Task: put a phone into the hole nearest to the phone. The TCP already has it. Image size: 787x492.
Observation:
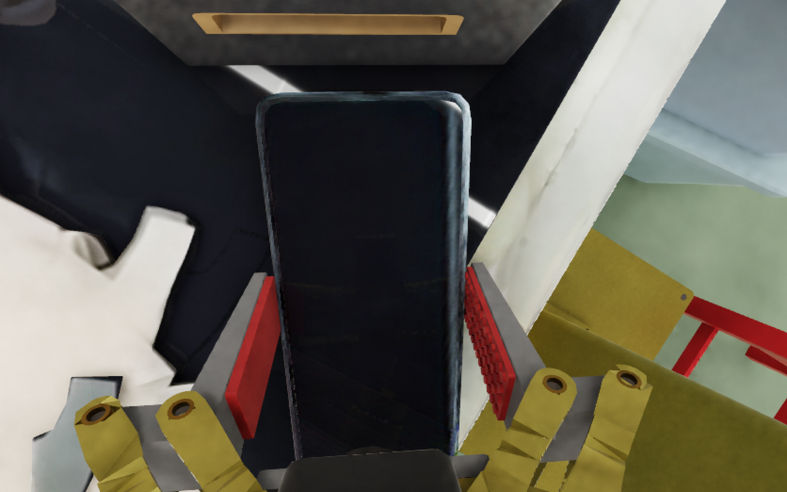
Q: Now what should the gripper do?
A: Tilt the phone's rear end 5° towards the camera, pivoting on its leading end. Twist it 2° clockwise, as seen from its rear end. Shift the phone 9.3 mm left and 1.9 mm towards the camera. Then push it straight in.
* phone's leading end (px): (363, 93)
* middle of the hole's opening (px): (333, 24)
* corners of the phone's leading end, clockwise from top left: (262, 91), (461, 88), (455, 95), (270, 98)
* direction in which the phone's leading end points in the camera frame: [-0.03, -0.97, -0.24]
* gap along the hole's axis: 21.8 mm
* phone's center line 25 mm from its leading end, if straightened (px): (366, 165)
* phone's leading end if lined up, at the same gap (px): (337, 92)
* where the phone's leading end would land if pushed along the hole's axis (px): (360, 27)
